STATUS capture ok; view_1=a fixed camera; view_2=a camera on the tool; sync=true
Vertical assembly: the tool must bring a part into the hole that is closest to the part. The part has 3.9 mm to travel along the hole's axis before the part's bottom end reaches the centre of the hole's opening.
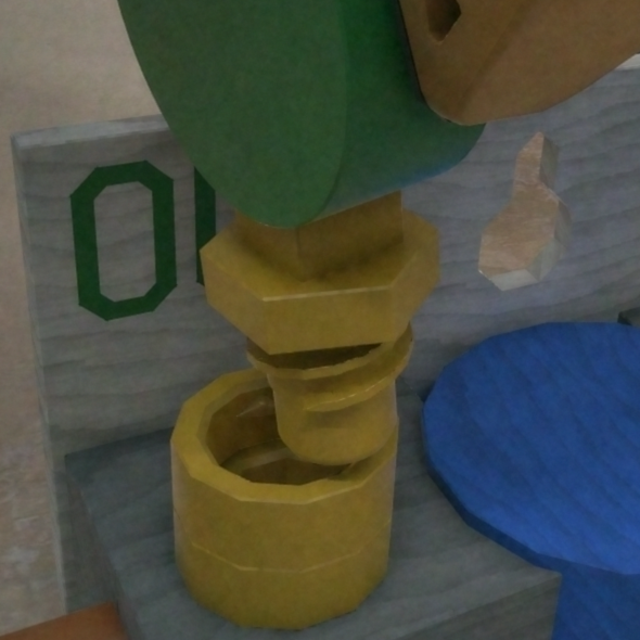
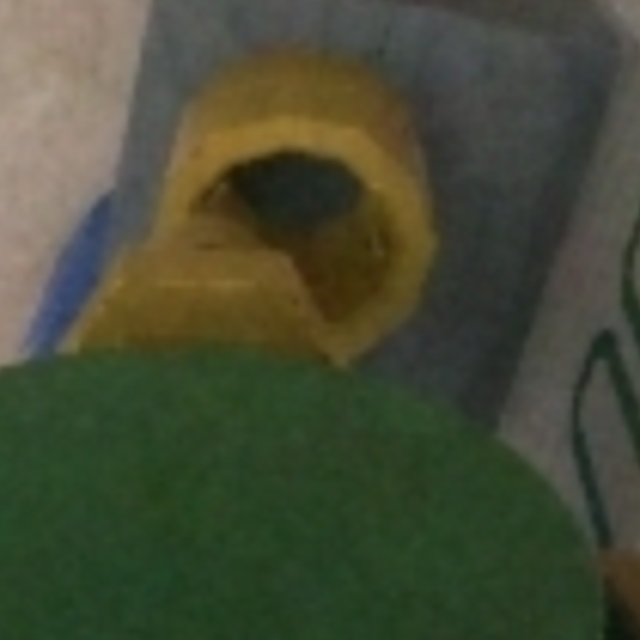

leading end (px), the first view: (338, 432)
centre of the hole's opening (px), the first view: (288, 427)
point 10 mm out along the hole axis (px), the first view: (289, 366)
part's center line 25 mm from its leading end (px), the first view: (323, 267)
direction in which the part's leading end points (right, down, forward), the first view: [-0.02, 0.86, 0.52]
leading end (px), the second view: (205, 276)
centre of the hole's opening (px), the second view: (291, 247)
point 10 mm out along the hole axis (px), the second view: (288, 293)
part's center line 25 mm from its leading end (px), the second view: (199, 392)
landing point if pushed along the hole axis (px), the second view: (209, 259)
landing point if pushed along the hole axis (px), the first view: (337, 456)
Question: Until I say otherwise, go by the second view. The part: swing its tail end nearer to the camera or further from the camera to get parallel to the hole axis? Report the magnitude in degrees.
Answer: 5° further
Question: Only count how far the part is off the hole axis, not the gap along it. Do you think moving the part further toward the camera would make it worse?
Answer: No
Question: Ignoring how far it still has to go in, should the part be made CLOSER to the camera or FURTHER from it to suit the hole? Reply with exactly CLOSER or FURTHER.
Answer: CLOSER
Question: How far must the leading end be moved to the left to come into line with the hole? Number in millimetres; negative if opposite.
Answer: -8.4
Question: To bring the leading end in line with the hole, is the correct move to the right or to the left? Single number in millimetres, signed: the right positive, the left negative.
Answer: 8.4
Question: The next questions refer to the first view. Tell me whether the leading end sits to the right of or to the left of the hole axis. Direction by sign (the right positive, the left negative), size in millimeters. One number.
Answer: 6.5
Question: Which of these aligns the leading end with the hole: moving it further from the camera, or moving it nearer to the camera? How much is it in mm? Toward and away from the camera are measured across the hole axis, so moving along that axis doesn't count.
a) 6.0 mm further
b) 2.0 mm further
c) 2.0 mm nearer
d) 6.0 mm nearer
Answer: a
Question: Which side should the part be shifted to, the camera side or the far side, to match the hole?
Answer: The far side, 6.0 mm.
